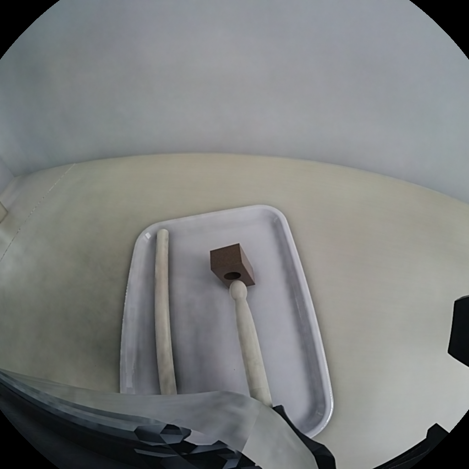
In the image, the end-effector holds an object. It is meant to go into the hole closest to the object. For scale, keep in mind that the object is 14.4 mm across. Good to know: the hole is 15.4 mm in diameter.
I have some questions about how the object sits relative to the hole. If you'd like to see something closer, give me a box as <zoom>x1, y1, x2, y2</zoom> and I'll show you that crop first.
<zoom>190, 250, 290, 350</zoom>
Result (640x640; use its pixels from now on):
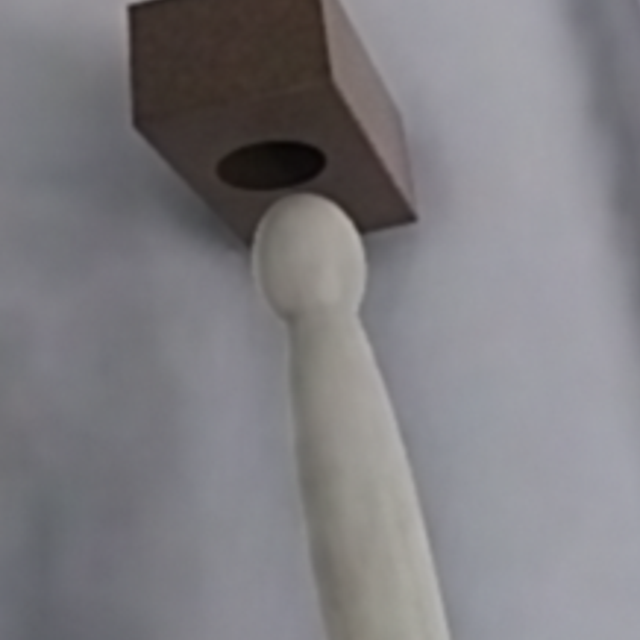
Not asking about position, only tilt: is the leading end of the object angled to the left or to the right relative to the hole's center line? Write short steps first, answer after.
Leading end at [295, 197]
50 mm back along its center line: [371, 564]
If it were straight, that would be at [340, 569]
The difference has a component of 31.1 px to the right
At about 8.52 px/mm, that's 31.1 / 8.52 = 3.7 mm
Its back end leans asin(3.7 / 50) = 4° that way, so its leading end points to the left
So: left
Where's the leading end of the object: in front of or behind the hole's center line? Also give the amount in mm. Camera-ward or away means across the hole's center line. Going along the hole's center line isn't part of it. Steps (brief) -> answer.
Leading end at [295, 197], hole at [271, 166]
Gap along the axis ≈ 6.6 mm
Pushed straight in, it lands at [290, 153]
Its miss has a component of 10.6 px toward the viewer
Scale that way ≈ 3.23 px/mm
Offset = 10.6 / 3.23 = 3.3 mm
So: in front, 3.3 mm
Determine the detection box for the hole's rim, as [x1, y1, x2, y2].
[215, 140, 326, 190]
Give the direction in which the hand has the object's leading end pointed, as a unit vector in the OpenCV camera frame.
[-0.17, -0.76, 0.62]
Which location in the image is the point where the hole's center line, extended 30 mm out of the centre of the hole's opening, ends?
[294, 373]
